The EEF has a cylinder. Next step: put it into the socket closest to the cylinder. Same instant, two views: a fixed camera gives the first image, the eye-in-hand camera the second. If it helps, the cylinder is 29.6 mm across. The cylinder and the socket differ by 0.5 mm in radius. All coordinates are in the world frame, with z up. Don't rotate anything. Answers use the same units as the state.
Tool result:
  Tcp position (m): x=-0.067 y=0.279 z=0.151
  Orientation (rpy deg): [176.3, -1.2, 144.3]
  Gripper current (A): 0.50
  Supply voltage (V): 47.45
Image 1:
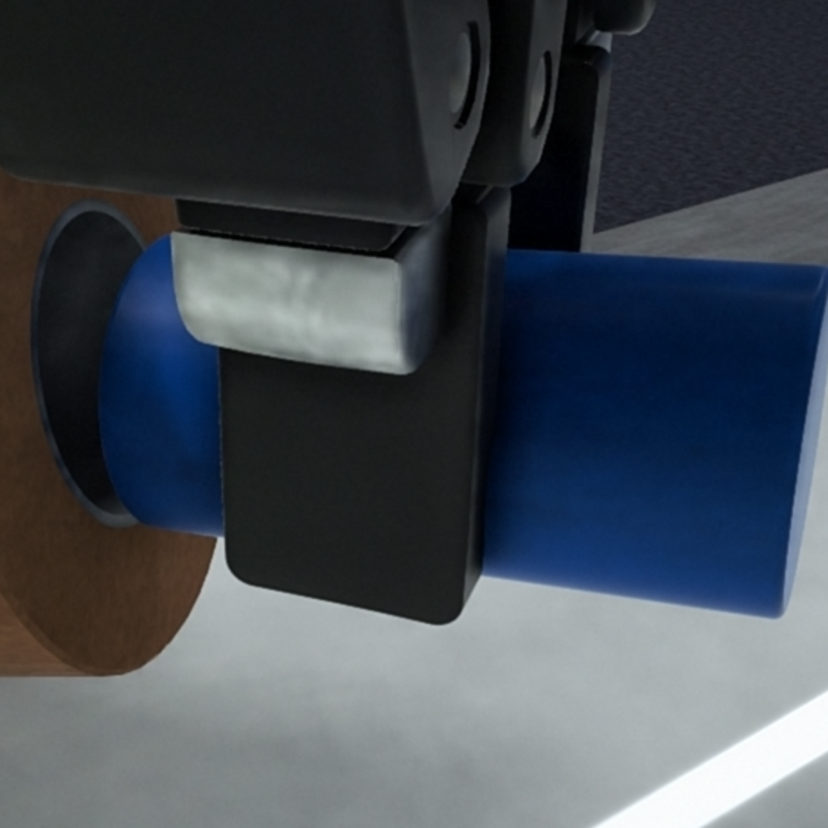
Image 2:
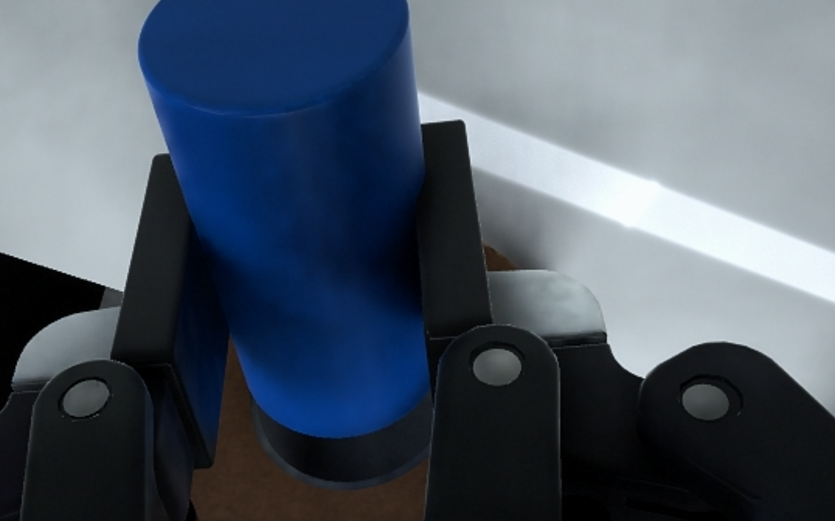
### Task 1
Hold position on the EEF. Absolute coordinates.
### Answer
x=-0.067 y=0.279 z=0.151
